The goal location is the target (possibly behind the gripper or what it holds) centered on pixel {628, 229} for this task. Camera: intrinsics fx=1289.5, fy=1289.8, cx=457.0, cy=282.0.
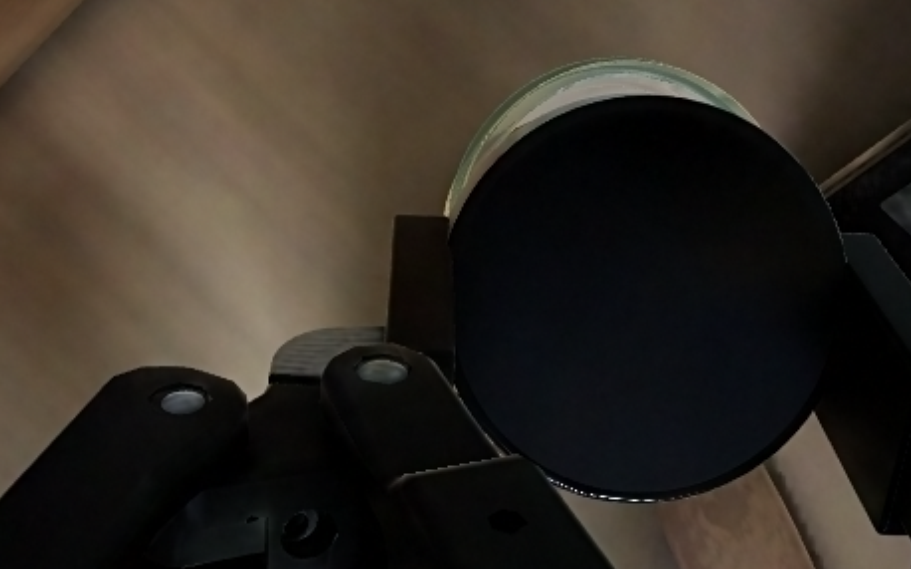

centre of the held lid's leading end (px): [629, 290]
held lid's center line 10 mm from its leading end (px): [642, 301]
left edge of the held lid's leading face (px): [433, 290]
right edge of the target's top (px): [797, 229]
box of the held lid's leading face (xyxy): [434, 92, 822, 479]
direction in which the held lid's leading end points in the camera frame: [-0.03, -0.14, 0.99]
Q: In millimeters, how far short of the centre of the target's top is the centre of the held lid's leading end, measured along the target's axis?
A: Hard to tell when looking along the axis: about 0 to 15 mm. A look from the side would settle it.
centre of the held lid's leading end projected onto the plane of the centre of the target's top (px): [621, 287]
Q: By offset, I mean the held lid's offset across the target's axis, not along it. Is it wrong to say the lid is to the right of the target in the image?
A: Yes
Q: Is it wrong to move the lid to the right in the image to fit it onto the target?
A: No
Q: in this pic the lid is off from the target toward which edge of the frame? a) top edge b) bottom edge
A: b
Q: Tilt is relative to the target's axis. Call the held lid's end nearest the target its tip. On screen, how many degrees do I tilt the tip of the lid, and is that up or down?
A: 5°, down
